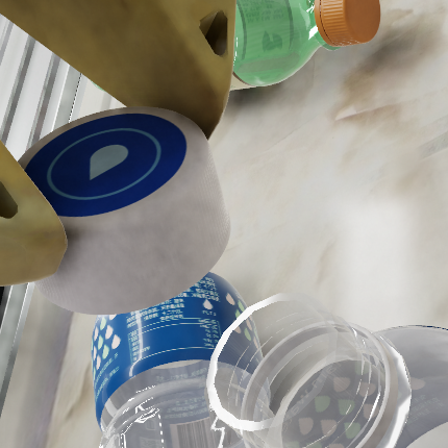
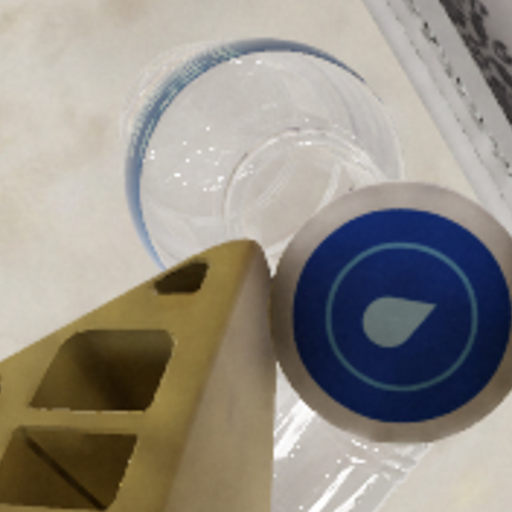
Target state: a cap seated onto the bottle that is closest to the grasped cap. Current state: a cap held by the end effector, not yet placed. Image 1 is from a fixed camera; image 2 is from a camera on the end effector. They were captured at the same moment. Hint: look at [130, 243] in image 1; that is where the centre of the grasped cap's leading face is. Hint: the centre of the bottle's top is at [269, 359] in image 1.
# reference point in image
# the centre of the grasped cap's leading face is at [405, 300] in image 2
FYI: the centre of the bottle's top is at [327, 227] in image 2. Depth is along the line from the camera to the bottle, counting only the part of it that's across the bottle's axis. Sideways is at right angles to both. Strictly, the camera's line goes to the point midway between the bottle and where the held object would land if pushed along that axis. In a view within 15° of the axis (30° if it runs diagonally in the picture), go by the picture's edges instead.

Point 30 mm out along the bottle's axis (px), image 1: [164, 267]
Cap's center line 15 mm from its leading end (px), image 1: [104, 163]
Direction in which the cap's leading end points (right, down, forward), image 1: [0.22, 0.79, 0.58]
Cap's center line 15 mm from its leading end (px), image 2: [401, 317]
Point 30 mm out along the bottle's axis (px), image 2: [386, 274]
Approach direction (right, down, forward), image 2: [-0.35, -0.18, 0.92]
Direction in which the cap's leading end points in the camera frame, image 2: [0.03, -0.01, 1.00]
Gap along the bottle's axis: 36.6 mm
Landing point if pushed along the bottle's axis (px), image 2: [329, 238]
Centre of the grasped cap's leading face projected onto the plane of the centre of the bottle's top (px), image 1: [262, 357]
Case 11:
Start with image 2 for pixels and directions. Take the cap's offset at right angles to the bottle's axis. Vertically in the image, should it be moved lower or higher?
Higher
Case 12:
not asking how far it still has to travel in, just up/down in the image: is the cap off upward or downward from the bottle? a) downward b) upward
a
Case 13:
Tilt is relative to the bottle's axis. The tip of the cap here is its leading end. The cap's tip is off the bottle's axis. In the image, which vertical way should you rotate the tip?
Up
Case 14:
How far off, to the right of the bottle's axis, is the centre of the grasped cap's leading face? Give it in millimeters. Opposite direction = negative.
0.2
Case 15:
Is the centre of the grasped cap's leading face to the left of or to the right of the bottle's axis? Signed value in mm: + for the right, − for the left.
0.2
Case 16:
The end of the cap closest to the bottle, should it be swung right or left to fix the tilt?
It should be swung left.
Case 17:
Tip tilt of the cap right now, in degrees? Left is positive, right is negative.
-21.9°
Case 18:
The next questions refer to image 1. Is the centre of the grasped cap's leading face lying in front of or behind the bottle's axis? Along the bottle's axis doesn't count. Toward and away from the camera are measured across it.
Behind
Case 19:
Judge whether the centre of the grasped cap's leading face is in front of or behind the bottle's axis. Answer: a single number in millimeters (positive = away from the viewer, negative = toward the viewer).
1.7
